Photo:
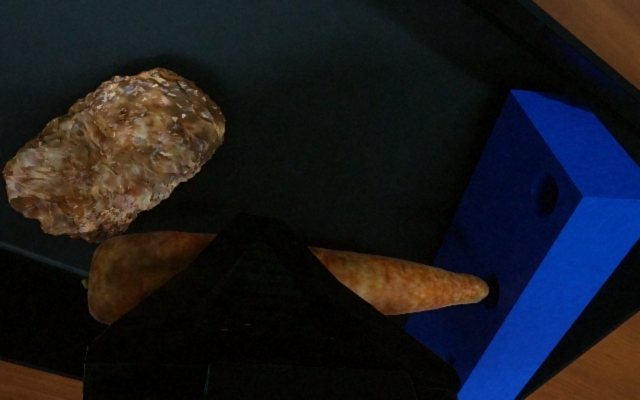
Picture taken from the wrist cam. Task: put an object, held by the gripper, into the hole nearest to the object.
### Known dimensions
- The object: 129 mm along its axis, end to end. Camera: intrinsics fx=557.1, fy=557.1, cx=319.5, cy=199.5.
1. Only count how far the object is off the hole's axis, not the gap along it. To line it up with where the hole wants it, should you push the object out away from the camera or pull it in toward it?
Push out
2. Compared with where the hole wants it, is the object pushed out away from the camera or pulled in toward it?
Pulled in
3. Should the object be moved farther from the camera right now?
Yes
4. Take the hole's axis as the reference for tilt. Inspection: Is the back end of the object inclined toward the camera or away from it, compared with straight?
The back end is inclined 5.8° toward the camera.
